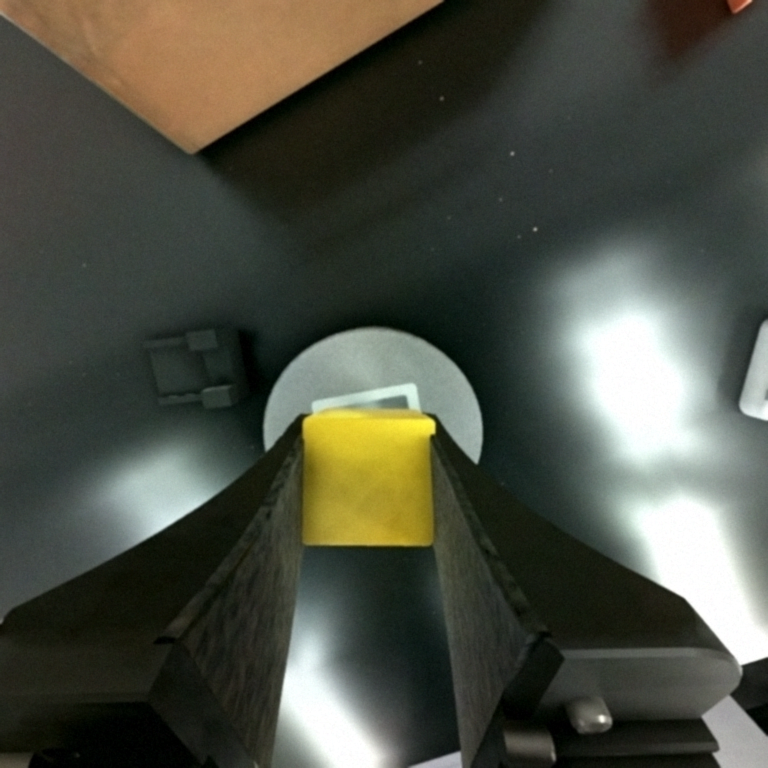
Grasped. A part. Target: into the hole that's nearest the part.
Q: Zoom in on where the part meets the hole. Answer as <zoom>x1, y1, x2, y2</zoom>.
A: <zoom>260, 340, 490, 570</zoom>
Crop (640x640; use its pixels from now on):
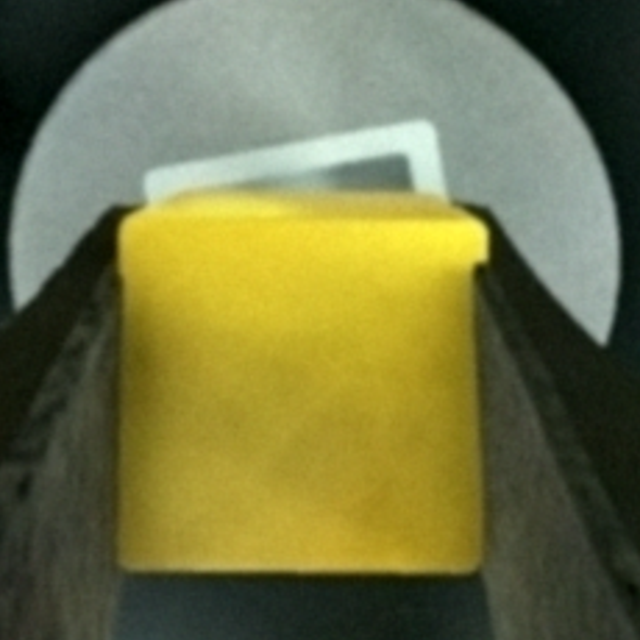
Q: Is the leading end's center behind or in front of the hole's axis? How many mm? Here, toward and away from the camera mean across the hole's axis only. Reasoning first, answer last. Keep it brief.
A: Leading end at (308, 321), hole at (313, 278)
Gap along the axis ≈ 25.9 mm
Pushed straight in, it lands at (316, 251)
Its miss has a component of 26.9 px toward the viewer
Scale that way ≈ 5.86 px/mm
Offset = 26.9 / 5.86 = 4.6 mm
So: In front, 4.6 mm
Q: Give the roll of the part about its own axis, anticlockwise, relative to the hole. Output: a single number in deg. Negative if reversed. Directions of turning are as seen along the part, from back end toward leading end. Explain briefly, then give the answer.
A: Across its leading end, its midline runs from (173, 319) to (443, 323)
Matched to the hole, that would run from (175, 347) to (440, 295)
So it's rolled about 12° clockwise
So: -12
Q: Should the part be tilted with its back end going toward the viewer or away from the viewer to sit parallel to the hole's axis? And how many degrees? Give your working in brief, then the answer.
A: Leading end at (308, 321)
30 mm back along its center line: (301, 391)
If it were straight, that would be at (294, 454)
The difference has a component of 59.8 px toward the viewer
At about 9.28 px/mm, that's 59.8 / 9.28 = 6.4 mm
Its back end leans asin(6.4 / 30) = 12° that way, so its leading end points away from the viewer
So: Away, 12 degrees
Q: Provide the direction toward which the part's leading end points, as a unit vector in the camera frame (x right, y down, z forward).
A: [-0.02, 0.00, 1.00]
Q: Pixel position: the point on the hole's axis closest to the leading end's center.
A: (305, 353)
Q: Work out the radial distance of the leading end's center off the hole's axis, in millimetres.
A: 4.6 mm
